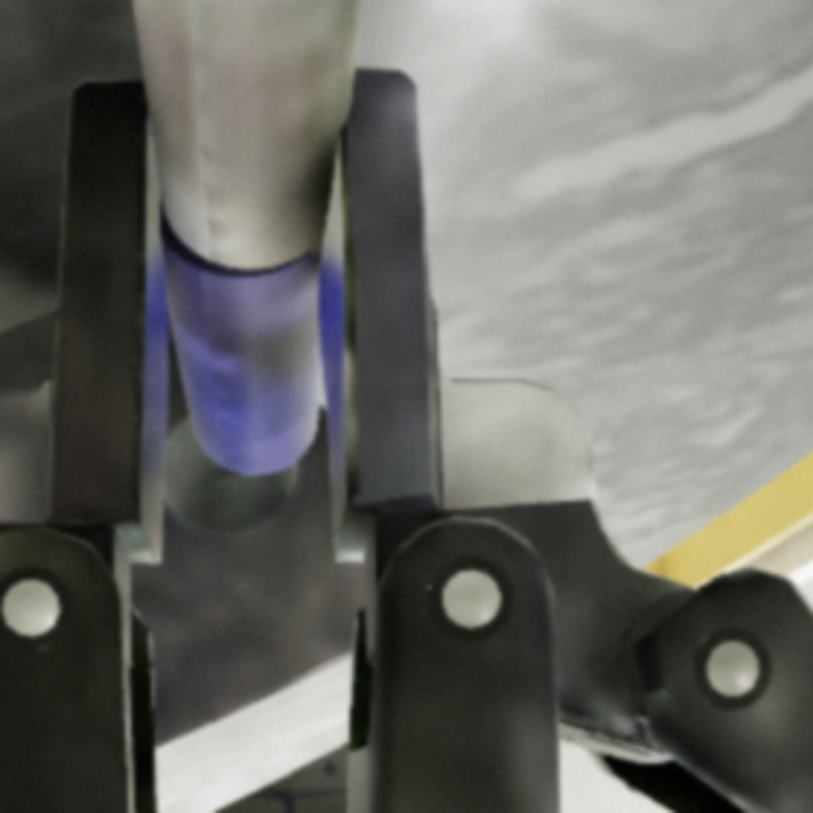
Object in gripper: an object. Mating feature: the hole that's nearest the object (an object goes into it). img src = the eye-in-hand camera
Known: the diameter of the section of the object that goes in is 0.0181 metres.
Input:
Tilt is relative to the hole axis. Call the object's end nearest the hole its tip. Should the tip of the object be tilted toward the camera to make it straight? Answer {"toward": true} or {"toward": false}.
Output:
{"toward": true}
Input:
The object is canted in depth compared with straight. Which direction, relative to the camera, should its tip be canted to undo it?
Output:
Toward the camera
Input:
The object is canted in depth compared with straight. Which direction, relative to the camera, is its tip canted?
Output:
Away from the camera
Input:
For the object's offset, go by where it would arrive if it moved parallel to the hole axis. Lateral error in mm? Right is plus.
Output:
5.1 mm
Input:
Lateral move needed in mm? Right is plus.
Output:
-5.1 mm
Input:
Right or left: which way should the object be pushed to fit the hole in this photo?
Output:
It should be pushed to the left.
